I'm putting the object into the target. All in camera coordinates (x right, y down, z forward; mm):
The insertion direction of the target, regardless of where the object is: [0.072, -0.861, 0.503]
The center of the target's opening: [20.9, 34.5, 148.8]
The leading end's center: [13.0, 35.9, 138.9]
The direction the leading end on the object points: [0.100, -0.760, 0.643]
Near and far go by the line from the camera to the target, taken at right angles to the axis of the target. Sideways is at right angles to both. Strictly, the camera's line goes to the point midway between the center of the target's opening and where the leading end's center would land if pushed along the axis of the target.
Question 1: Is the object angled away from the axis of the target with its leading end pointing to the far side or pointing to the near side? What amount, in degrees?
Far side, 10 degrees

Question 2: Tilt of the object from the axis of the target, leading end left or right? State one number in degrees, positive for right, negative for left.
1

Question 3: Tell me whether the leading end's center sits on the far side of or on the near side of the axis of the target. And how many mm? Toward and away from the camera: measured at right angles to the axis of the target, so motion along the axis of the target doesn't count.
Near side, 8.6 mm

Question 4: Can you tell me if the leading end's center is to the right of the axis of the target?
No
